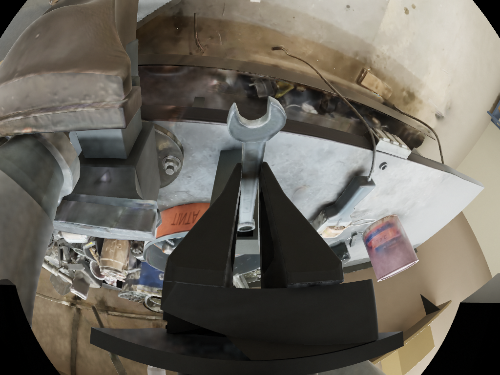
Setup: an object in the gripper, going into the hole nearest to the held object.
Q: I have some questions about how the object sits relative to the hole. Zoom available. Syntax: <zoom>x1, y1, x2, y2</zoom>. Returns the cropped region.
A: <zoom>190, 170, 290, 270</zoom>
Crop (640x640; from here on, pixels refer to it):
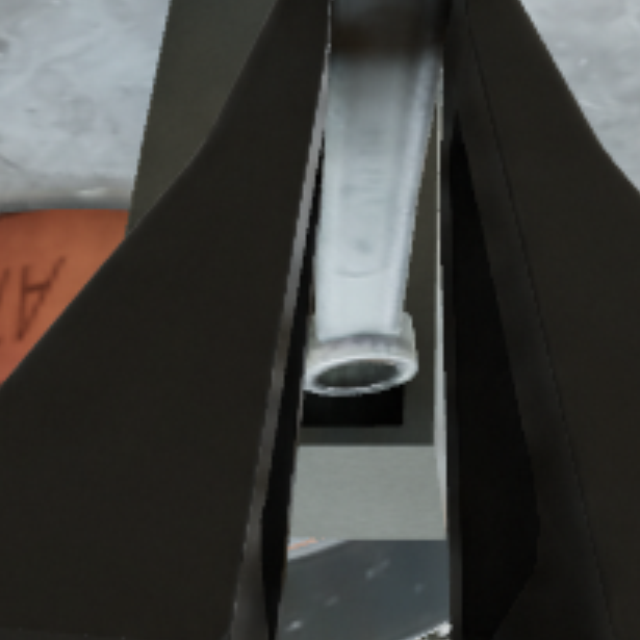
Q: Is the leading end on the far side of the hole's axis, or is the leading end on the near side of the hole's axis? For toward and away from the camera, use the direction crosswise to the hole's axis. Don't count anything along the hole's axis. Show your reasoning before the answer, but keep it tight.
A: Leading end at (352, 370), hole at (341, 397)
Gap along the axis ≈ 4.2 mm
Pushed straight in, it lands at (355, 382)
Its miss has a component of 12.2 px to the far side
Scale that way ≈ 5.2 px/mm
Offset = 12.2 / 5.2 = 2.3 mm
Final answer: far side
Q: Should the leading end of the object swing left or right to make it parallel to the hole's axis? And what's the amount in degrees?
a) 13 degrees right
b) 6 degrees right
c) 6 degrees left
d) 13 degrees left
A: b
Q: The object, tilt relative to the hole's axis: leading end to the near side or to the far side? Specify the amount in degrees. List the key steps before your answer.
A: Leading end at (352, 370)
50 mm back along its center line: (366, 249)
If it were straight, that would be at (314, 192)
The difference has a component of 61.0 px to the near side
At about 6.14 px/mm, that's 61.0 / 6.14 = 9.9 mm
Its tail end leans asin(9.9 / 50) = 11° that way, so its leading end points to the far side
Final answer: 11 degrees to the far side
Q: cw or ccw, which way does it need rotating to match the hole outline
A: cw
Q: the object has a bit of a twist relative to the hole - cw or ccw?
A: ccw
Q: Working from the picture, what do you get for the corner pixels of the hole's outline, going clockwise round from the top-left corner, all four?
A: (281, 369), (405, 369), (403, 426), (276, 426)
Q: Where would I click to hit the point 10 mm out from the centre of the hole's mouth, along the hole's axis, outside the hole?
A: (334, 369)
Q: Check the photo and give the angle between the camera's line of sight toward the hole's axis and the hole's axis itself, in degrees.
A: 28
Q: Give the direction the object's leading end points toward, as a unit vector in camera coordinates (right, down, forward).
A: [-0.06, 0.50, 0.86]
